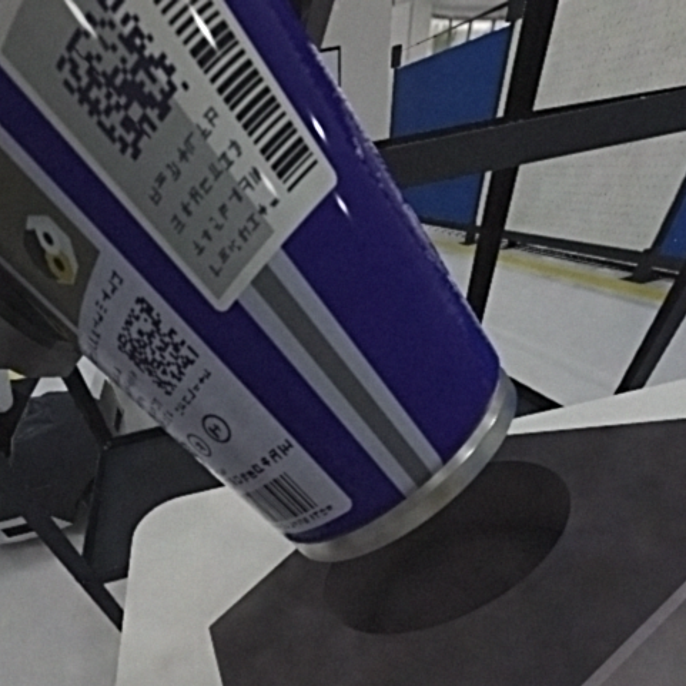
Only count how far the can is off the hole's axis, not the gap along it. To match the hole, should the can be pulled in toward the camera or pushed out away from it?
Pushed out
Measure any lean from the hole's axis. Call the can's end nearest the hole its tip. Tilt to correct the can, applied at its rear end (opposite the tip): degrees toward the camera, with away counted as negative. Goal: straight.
-4°
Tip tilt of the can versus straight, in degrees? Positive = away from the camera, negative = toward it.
+4°
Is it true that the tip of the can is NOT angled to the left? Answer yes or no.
yes
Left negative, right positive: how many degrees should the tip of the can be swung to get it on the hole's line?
-6°
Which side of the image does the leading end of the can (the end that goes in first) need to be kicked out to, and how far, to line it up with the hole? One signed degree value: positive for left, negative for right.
6°
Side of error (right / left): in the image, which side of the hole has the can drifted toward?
Right
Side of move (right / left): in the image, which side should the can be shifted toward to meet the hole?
Left
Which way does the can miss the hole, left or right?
right
